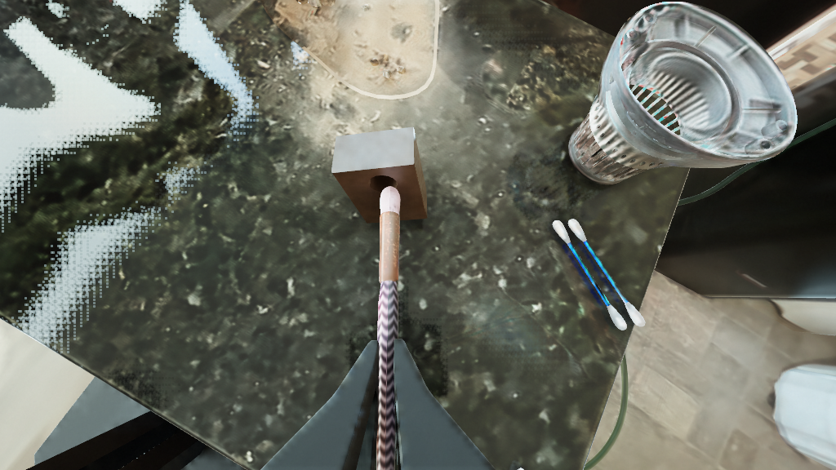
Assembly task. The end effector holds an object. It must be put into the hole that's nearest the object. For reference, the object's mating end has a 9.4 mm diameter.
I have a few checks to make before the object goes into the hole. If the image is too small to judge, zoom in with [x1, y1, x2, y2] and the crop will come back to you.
[340, 150, 460, 270]
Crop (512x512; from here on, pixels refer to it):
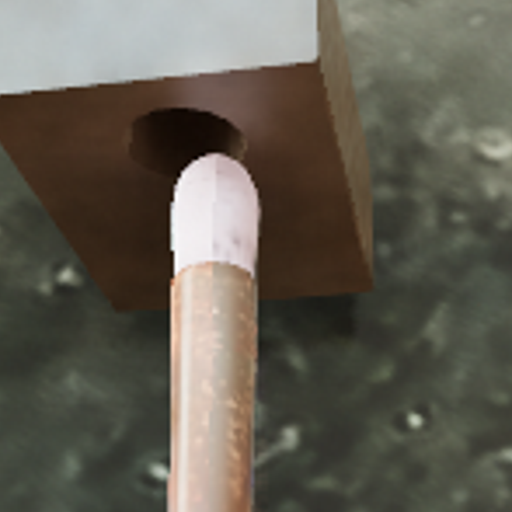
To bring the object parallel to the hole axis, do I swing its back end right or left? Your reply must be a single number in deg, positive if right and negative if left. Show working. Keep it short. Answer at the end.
Leading end at [216, 159]
30 mm back along its center line: [212, 406]
If it were straight, that would be at [210, 408]
The difference has a component of 2.5 px right
At about 9.91 px/mm, that's 2.5 / 9.91 = 0.3 mm
Its back end leans asin(0.3 / 30) = 1° that way, so its leading end points left
Answer: -1
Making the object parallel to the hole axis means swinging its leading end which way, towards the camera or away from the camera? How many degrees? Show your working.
Leading end at [216, 159]
30 mm back along its center line: [212, 406]
If it were straight, that would be at [210, 408]
The difference has a component of 1.8 px towards the camera
At about 3.73 px/mm, that's 1.8 / 3.73 = 0.5 mm
Its back end leans asin(0.5 / 30) = 1° that way, so its leading end points away from the camera
Answer: towards, 1°
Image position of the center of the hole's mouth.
[184, 144]
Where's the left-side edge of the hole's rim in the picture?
[122, 141]
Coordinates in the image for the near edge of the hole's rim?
[185, 107]
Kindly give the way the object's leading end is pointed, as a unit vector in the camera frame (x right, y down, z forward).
[-0.03, -0.90, 0.43]
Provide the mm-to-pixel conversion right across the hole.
9.1
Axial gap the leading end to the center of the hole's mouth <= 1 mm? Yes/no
yes
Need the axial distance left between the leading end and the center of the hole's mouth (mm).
0.5 mm
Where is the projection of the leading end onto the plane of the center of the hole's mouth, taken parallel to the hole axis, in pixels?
[217, 155]
